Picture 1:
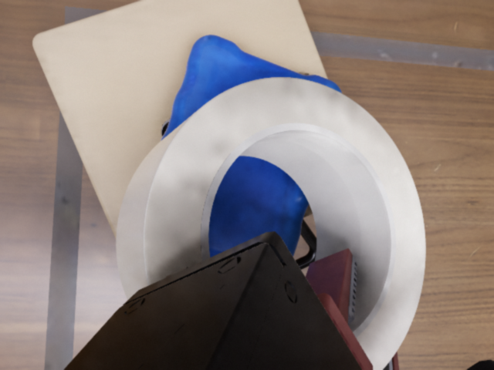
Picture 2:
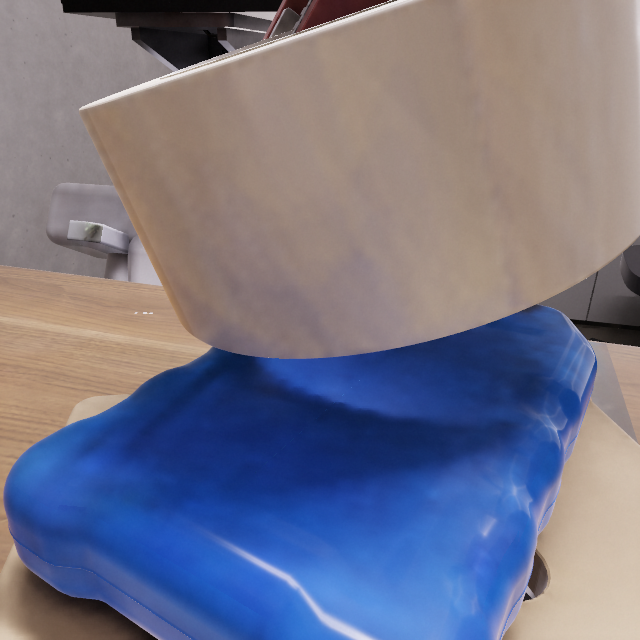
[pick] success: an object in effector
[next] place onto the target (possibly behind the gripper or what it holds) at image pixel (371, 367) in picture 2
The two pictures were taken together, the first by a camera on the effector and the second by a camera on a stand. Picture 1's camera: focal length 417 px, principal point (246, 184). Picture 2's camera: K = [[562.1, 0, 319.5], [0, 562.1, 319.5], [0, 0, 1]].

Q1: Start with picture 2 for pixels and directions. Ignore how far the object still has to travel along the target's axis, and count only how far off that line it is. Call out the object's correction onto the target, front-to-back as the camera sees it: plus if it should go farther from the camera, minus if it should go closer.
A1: -29.1 mm
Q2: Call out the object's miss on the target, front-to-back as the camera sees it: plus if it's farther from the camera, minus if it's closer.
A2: +29.1 mm
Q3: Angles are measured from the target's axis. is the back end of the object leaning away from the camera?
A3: no
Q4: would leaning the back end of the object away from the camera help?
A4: yes
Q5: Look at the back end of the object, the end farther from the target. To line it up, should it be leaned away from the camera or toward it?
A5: Away
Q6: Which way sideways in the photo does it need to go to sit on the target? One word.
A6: left
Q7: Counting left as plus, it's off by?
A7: -3.7 mm
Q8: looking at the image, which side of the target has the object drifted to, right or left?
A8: right
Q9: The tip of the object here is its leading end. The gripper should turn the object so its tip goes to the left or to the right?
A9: So the tip goes to the left.
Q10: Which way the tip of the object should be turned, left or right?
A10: It should be turned to the left.
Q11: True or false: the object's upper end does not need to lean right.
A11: false
